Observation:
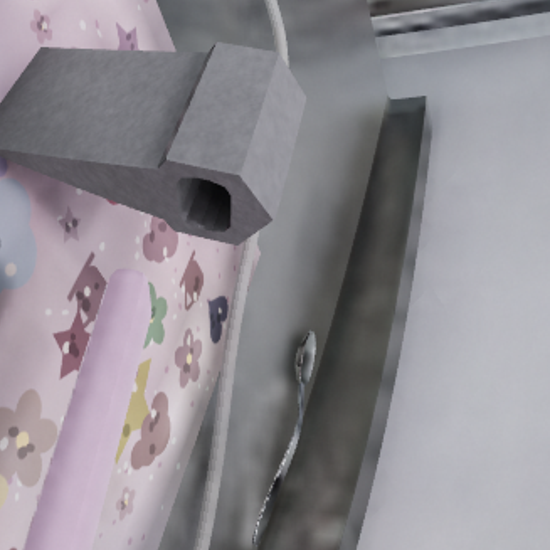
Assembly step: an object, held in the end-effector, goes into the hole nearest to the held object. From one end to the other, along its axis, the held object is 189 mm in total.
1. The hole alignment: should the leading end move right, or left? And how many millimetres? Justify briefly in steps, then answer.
Leading end at (133, 285), hole at (204, 205)
Gap along the axis ≈ 23.7 mm
Pushed straight in, it lands at (171, 194)
Its miss has a component of 34.4 px left
Scale that way ≈ 4.65 px/mm
Offset = 34.4 / 4.65 = 7.4 mm
Answer: right, 7.4 mm
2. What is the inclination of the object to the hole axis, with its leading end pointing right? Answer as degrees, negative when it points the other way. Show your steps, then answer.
Leading end at (133, 285)
30 mm back along its center line: (94, 418)
If it were straight, that would be at (76, 420)
The difference has a component of 16.1 px right
At about 5.91 px/mm, that's 16.1 / 5.91 = 2.7 mm
Its rear end leans asin(2.7 / 30) = 5° that way, so its leading end points left
Answer: -5
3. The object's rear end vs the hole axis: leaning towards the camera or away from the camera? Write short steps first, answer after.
If it were straight, the object would be seen about 65° from end-on
It's seen about 56° from end-on
Its rear end leans 65 - 56 = 9° towards the camera, so its leading end points away from the camera
Answer: towards
